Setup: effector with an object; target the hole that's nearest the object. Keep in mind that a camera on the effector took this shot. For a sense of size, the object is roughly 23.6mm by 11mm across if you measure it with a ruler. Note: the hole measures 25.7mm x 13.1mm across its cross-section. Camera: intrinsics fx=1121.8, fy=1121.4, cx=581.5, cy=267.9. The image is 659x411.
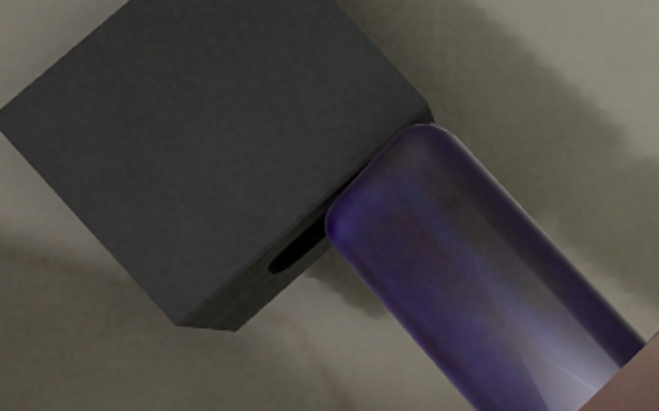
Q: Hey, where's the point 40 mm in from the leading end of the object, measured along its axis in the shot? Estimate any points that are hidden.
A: [555, 370]

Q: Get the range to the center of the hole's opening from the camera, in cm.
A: 17.7 cm

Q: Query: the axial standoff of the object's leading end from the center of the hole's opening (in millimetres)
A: 1 mm

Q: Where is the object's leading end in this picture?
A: [373, 168]

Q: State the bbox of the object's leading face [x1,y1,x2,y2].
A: [320, 117, 426, 217]

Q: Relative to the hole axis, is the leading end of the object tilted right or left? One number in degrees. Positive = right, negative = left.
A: 1

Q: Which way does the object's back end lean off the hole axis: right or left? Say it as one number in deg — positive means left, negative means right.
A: 1

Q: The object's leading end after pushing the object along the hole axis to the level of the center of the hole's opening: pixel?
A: [370, 164]

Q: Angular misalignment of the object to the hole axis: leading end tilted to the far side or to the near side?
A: Far side

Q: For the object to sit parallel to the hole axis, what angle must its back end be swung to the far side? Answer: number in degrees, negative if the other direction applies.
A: 11

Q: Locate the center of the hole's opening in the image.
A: [334, 217]

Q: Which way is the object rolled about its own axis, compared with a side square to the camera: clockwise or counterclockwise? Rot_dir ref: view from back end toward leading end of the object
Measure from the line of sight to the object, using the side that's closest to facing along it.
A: Counterclockwise

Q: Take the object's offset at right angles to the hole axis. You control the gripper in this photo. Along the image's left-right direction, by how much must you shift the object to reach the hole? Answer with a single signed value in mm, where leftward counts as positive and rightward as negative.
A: +9 mm

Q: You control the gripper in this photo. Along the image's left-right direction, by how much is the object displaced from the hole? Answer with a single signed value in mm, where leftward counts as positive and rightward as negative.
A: -9 mm

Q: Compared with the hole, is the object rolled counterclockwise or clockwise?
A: Counterclockwise

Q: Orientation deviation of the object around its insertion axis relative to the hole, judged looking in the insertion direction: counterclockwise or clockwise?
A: counterclockwise

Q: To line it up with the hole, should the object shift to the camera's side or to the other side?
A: the other side

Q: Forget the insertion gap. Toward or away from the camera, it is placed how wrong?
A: Too much toward the camera

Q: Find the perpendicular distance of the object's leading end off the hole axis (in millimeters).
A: 14 mm
